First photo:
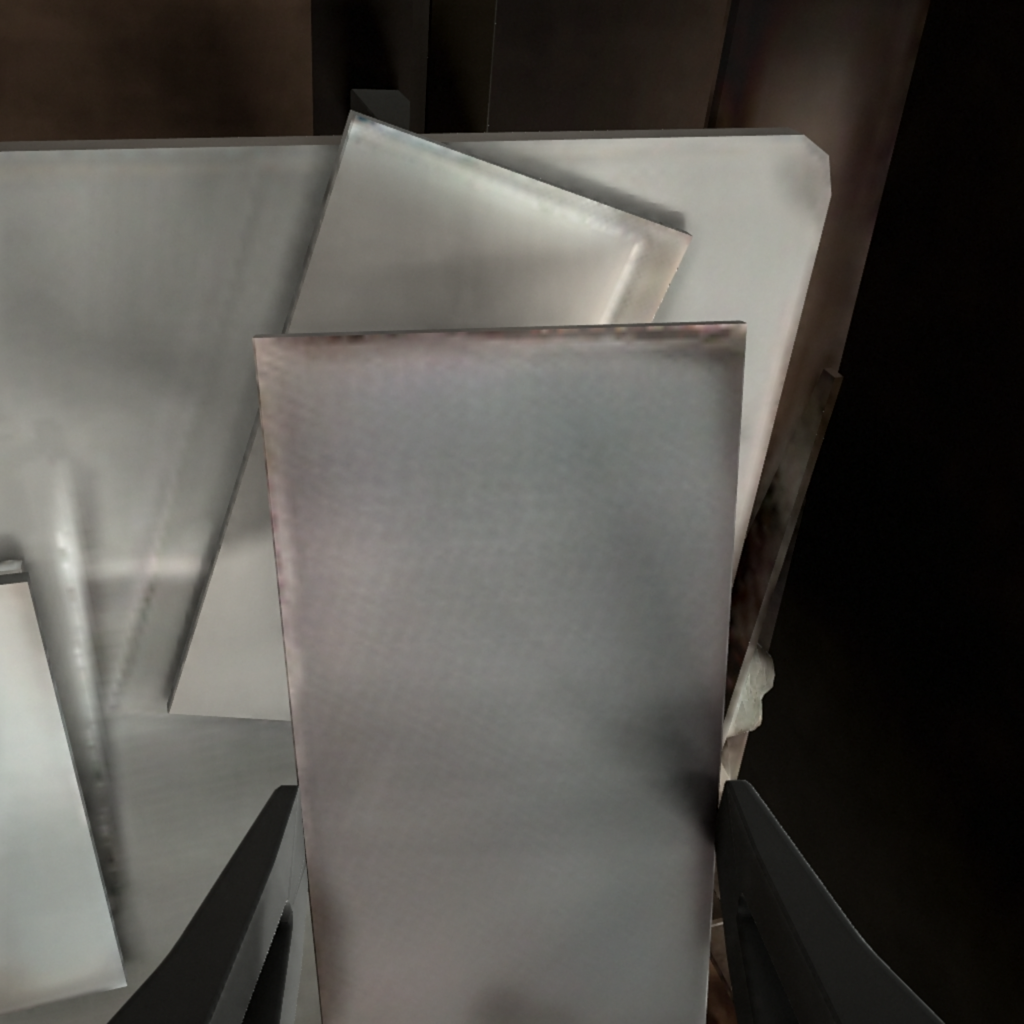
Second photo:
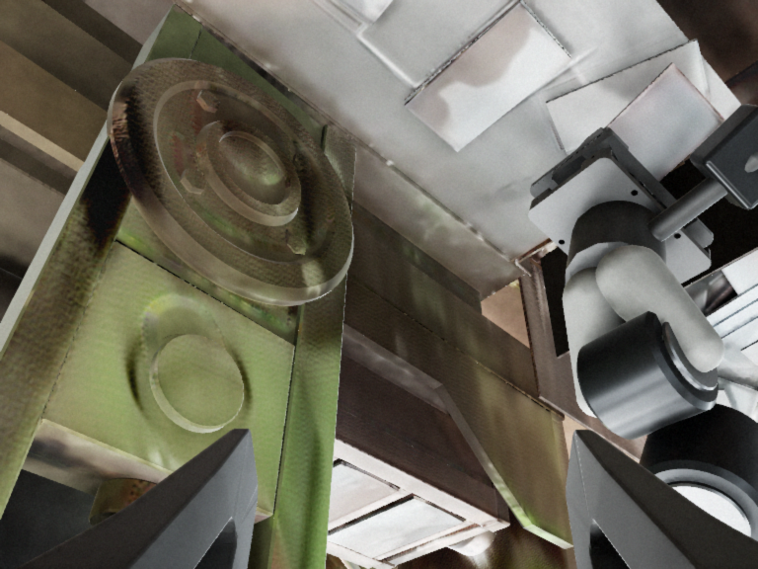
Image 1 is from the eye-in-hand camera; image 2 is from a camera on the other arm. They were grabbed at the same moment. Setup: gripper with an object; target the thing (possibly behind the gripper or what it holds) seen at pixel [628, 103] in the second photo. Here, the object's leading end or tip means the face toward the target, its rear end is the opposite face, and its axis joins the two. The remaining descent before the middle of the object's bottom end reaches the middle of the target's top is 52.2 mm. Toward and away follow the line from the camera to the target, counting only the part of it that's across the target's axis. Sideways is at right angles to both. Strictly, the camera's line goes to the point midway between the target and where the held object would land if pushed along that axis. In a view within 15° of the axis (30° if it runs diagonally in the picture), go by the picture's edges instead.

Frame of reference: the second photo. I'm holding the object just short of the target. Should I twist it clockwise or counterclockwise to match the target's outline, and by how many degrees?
Clockwise, 21 degrees.
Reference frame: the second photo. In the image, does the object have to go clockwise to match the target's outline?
Yes.
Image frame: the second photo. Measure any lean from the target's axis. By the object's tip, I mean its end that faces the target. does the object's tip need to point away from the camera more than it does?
no
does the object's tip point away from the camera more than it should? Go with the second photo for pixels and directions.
yes
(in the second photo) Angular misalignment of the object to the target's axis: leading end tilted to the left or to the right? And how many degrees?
left, 11°
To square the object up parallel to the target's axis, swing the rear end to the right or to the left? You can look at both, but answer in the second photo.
left
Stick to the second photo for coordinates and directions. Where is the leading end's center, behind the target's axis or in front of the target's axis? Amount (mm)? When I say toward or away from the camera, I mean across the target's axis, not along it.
behind, 3.3 mm
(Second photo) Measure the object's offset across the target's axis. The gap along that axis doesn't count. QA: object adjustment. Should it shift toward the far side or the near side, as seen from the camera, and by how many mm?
Near side, 3.3 mm
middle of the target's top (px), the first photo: (415,488)
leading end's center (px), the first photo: (510,728)
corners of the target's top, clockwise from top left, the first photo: (352,111), (696,235), (456,731), (165,714)
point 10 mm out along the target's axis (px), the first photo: (429,520)
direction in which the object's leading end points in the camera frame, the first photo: [-0.08, -0.32, 0.94]
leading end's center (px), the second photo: (635,150)
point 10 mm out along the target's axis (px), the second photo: (631,110)
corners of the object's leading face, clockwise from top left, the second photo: (550,180), (671,62), (724,119), (603,229)
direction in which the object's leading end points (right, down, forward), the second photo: [0.02, -0.44, 0.90]
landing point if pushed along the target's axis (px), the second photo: (620,110)
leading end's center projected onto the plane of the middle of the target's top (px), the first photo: (420,524)
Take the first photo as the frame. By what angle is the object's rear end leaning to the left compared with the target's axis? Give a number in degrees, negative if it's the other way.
8
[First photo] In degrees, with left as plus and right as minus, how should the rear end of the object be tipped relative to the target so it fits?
-8°
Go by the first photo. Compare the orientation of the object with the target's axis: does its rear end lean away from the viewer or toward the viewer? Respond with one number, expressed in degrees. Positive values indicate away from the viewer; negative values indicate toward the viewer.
-20
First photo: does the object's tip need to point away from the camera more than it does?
no
